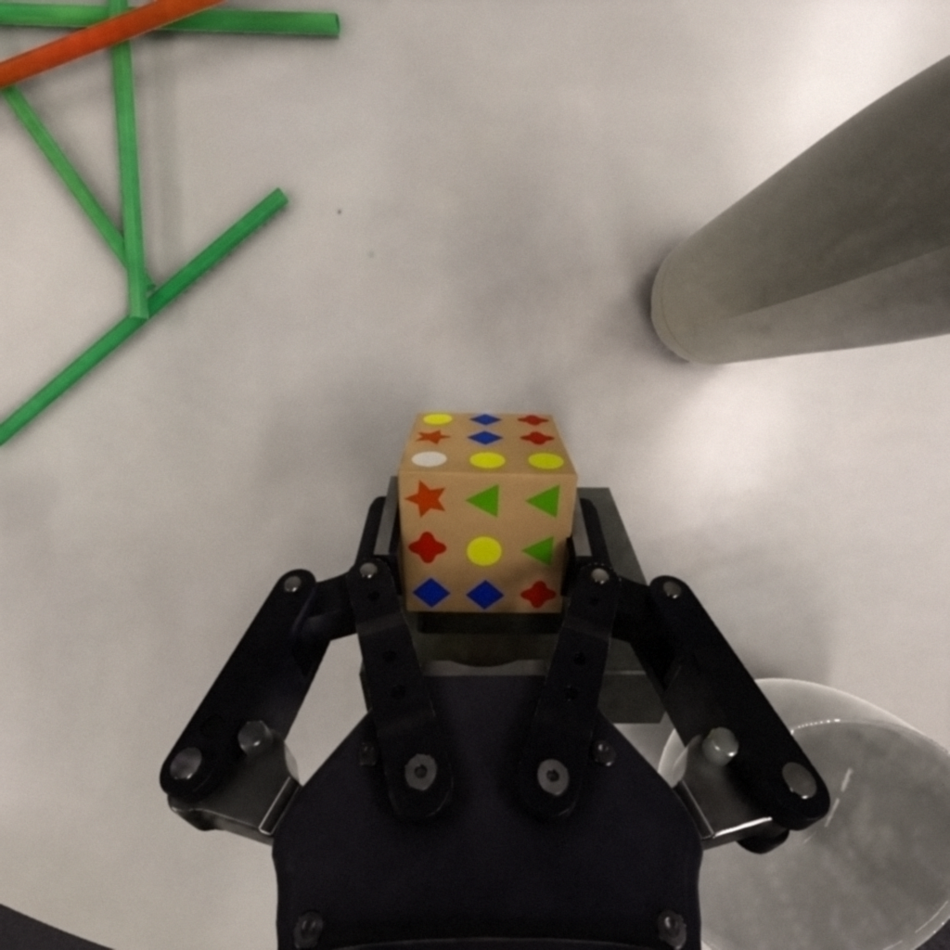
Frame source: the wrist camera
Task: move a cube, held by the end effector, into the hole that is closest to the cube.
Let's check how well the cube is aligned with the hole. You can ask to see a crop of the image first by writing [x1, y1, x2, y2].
[300, 390, 610, 700]
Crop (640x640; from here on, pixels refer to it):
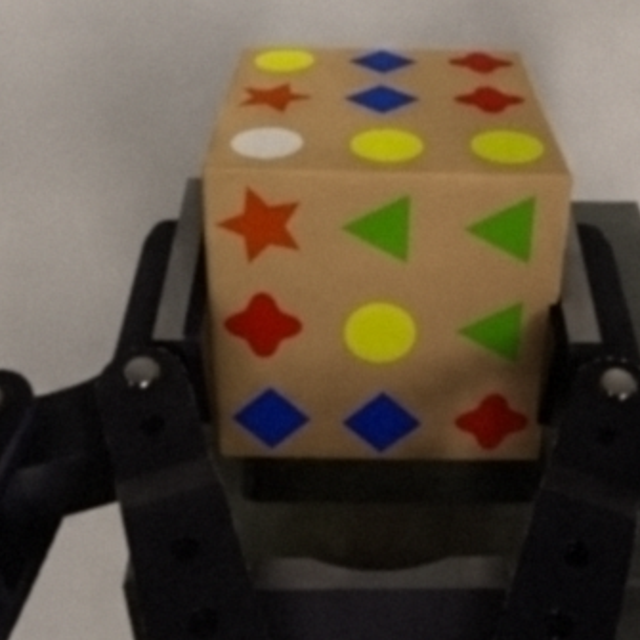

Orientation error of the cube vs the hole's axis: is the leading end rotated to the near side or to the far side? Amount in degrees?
near side, 9°

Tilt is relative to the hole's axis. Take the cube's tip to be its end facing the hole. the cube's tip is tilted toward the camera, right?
yes

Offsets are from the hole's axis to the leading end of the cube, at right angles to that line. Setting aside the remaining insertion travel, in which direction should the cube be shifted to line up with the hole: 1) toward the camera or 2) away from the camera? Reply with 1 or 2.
2

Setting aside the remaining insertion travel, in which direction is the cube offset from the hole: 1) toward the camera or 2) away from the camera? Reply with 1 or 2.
1

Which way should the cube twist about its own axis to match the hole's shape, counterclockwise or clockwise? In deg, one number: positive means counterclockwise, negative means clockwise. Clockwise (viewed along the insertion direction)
1

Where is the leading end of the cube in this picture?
[378, 364]

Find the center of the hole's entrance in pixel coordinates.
[392, 381]

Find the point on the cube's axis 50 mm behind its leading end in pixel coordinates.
[380, 124]

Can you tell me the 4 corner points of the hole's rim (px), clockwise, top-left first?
[261, 285], [512, 286], [557, 503], [239, 502]

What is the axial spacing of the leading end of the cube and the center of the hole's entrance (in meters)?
0.008 m

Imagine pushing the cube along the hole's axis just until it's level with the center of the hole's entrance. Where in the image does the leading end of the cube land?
[376, 392]

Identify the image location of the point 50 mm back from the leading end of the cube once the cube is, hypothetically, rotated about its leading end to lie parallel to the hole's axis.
[387, 147]

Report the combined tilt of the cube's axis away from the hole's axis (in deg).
9°
